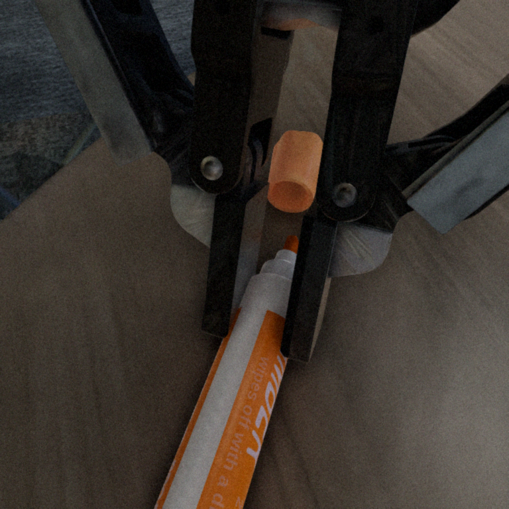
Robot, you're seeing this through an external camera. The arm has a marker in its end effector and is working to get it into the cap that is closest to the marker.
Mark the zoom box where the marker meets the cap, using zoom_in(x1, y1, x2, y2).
zoom_in(220, 150, 410, 340)
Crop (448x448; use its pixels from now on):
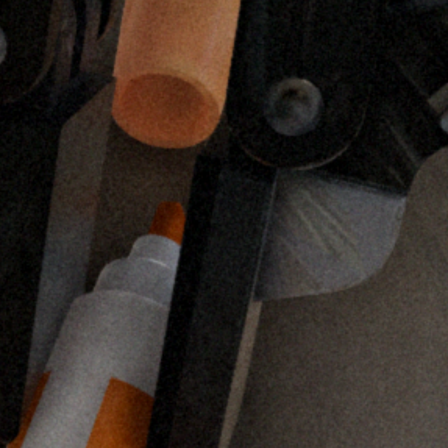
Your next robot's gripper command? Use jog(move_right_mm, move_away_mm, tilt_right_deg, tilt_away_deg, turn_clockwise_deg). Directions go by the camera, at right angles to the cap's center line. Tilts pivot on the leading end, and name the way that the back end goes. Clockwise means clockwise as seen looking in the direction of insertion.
jog(-4.8, -1.3, 5, 0, 0)
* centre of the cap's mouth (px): [163, 109]
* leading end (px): [174, 211]
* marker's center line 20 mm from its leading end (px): [130, 334]
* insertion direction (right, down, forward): [0.23, -0.77, 0.59]
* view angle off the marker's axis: 51 deg
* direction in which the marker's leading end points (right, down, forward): [0.31, -0.76, 0.58]
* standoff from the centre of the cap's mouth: 16.2 mm
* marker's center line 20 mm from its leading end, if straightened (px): [143, 337]
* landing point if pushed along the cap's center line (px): [195, 124]
